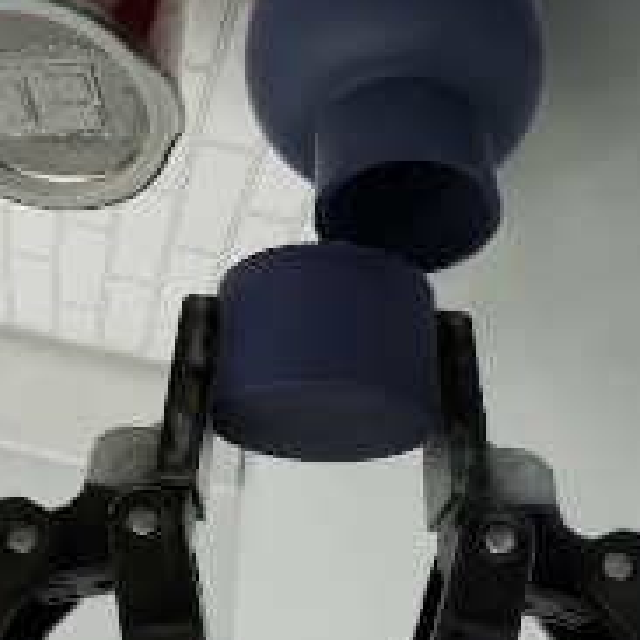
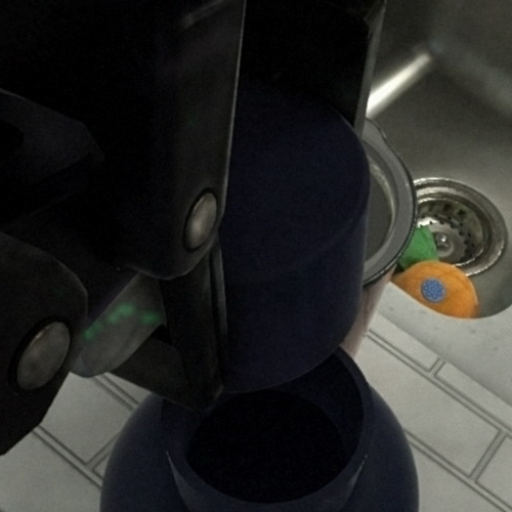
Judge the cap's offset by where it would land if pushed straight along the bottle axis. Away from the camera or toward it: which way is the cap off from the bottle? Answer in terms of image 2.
away
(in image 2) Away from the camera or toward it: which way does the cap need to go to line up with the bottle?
toward
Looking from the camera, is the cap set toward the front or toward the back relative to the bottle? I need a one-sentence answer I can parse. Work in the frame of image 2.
It is set toward the back.
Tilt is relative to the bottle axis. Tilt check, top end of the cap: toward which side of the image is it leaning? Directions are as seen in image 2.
Left
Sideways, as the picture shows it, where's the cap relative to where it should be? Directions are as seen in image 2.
Too far left
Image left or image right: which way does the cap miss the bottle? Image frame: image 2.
Image left
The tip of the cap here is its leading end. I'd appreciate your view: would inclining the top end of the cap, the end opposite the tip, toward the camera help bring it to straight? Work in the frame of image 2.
Yes
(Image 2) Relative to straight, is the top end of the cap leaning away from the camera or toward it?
It leans 3 degrees away from the camera.
